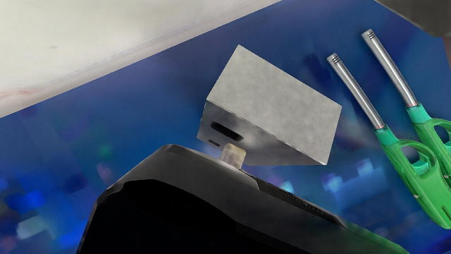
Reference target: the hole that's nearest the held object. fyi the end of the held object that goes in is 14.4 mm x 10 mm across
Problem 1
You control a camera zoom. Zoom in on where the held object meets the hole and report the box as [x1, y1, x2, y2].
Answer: [200, 90, 300, 190]
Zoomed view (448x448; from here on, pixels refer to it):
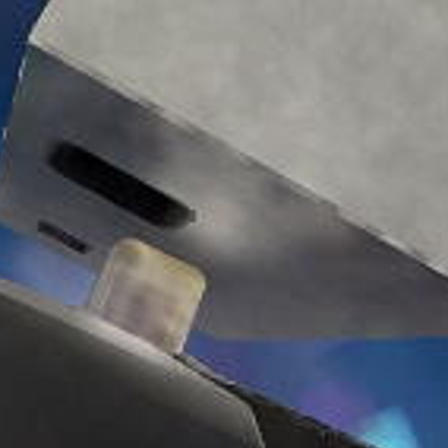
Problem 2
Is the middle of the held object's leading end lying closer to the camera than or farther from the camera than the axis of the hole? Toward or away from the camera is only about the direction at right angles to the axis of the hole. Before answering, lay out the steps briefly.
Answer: Leading end at (160, 257), hole at (116, 187)
Gap along the axis ≈ 3.1 mm
Pushed straight in, it lands at (168, 238)
Its miss has a component of 22.5 px farther from the camera
Scale that way ≈ 1.89 px/mm
Offset = 22.5 / 1.89 = 11.9 mm
Final answer: Farther
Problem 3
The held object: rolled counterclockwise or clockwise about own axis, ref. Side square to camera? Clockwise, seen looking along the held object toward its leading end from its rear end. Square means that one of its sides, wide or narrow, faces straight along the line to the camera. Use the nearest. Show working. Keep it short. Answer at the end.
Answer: Across its leading end, its midline runs from (118, 236) to (201, 276)
Square to the camera, that would run from (116, 239) to (204, 274)
So it's rolled about 13° clockwise
Final answer: Clockwise
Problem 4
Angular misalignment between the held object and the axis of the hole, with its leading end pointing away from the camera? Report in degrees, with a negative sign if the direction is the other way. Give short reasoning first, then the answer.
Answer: If it were straight, the held object would be seen about 77° from end-on
It's seen about 73° from end-on
Its rear end leans 77 - 73 = 4° closer to the camera, so its leading end points farther from the camera
Final answer: 4
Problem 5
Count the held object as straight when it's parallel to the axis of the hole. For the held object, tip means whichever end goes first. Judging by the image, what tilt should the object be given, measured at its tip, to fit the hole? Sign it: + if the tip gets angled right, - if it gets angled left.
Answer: 4°
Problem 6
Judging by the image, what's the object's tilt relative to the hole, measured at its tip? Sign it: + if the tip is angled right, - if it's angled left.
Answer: -4°
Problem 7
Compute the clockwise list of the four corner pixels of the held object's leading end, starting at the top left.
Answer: (110, 243), (126, 230), (213, 271), (190, 281)
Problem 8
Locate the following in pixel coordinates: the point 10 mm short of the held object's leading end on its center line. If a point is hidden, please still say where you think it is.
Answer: (136, 320)
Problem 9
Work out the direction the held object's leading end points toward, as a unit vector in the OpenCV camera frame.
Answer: [0.37, -0.85, 0.38]
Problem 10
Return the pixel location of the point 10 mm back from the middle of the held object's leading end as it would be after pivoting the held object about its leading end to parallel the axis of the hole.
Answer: (131, 318)
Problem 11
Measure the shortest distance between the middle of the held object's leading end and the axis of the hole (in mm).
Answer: 15.4 mm
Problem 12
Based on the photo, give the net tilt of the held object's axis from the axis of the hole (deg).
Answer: 6 deg
